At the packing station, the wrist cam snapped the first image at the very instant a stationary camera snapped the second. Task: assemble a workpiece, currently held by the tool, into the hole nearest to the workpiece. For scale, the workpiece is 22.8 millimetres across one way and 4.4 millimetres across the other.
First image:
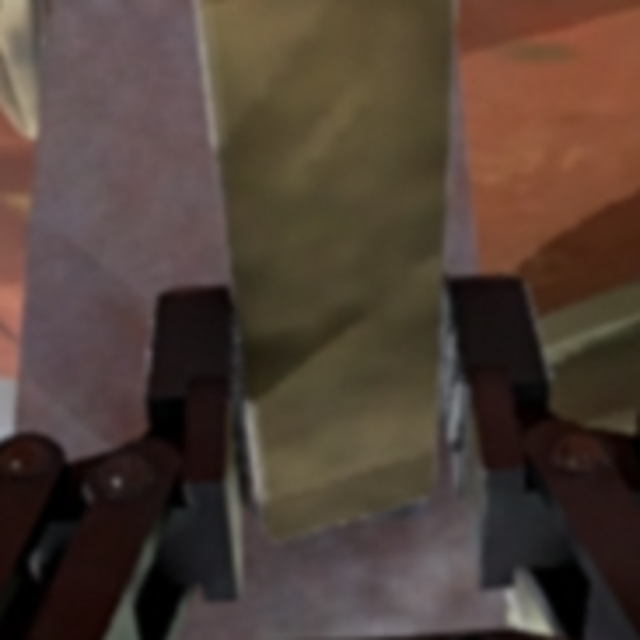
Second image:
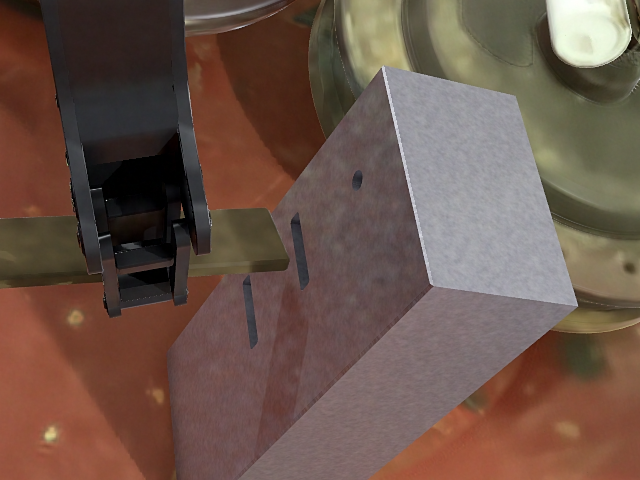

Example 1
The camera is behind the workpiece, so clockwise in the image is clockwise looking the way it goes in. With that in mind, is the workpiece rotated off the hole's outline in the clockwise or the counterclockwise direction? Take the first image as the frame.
It's rotated off in the counterclockwise direction.
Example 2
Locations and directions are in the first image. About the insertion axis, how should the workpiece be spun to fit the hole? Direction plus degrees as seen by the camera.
CW 15°
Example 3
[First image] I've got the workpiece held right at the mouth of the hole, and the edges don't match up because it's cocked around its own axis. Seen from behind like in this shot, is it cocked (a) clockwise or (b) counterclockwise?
b
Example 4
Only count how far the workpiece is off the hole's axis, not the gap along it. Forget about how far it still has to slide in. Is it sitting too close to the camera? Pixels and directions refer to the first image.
Yes
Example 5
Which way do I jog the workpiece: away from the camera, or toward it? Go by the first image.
away
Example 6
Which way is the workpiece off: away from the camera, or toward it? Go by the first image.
toward
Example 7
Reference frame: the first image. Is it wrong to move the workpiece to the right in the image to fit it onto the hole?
Yes
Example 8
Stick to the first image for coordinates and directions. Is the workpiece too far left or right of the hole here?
right
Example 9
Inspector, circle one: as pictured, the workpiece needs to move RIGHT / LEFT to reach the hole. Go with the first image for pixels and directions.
Left
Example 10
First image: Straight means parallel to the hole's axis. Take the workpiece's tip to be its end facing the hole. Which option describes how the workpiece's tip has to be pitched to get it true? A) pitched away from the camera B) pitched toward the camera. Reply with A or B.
A
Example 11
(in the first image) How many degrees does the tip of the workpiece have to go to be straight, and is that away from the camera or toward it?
8°, away from the camera
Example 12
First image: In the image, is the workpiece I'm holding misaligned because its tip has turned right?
Yes
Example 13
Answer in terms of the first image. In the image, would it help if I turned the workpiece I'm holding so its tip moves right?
No
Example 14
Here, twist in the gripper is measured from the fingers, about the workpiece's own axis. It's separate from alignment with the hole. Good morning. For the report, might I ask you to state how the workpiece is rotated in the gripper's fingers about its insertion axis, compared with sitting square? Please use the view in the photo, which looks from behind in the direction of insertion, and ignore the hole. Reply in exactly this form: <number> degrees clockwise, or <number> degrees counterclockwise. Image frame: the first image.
15 degrees counterclockwise
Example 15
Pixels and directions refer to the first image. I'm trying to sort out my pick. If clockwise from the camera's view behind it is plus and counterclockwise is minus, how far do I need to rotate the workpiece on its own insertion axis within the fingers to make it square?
15°
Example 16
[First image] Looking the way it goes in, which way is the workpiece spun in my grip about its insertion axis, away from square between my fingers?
Counterclockwise
